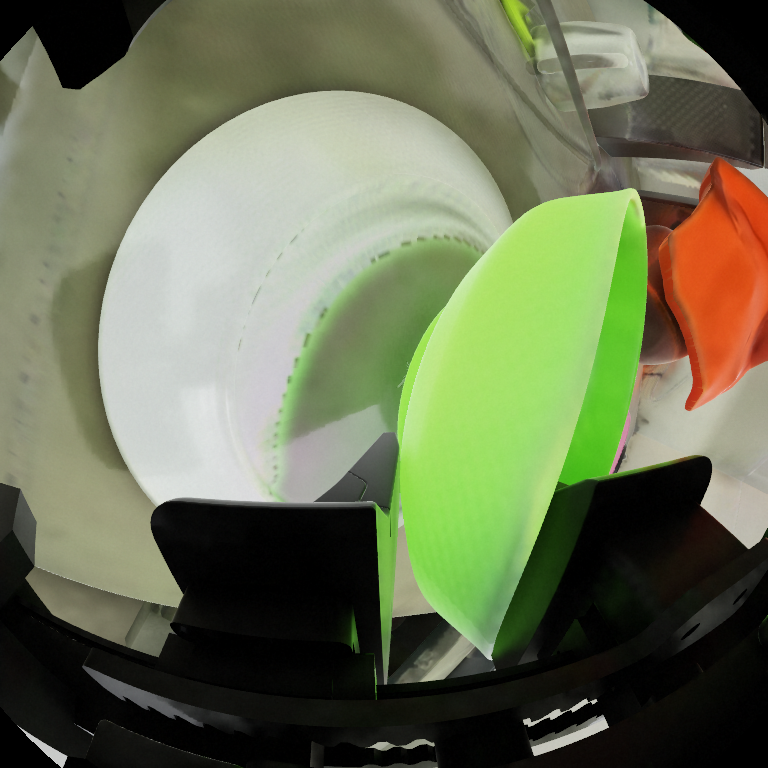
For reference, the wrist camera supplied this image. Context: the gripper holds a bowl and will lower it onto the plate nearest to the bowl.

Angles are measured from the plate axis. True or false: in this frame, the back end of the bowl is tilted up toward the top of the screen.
True

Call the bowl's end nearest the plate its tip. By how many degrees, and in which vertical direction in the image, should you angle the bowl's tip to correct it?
7° up

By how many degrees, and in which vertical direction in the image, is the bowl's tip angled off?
7° down

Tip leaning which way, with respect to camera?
Toward the camera.

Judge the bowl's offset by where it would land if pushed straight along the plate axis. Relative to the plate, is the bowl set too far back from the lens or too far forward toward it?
Too far back from the lens, 20 mm.

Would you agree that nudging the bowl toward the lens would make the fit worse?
No
